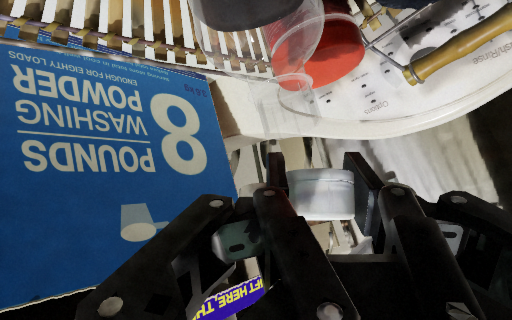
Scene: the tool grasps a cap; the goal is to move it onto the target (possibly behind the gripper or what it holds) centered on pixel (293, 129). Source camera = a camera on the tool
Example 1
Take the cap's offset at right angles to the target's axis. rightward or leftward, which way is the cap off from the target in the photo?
rightward
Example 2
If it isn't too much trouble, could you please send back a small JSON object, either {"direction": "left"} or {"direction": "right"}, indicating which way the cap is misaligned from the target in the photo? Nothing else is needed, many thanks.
{"direction": "right"}
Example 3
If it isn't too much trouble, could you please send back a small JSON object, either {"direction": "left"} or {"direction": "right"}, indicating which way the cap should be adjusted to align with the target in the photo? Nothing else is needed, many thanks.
{"direction": "left"}
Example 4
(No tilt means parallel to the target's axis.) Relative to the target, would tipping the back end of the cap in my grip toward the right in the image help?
Yes
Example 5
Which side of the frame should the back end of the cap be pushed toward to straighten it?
Right
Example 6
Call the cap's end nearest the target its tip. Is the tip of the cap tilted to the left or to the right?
The tip is tilted to the right.
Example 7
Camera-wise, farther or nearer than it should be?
Farther
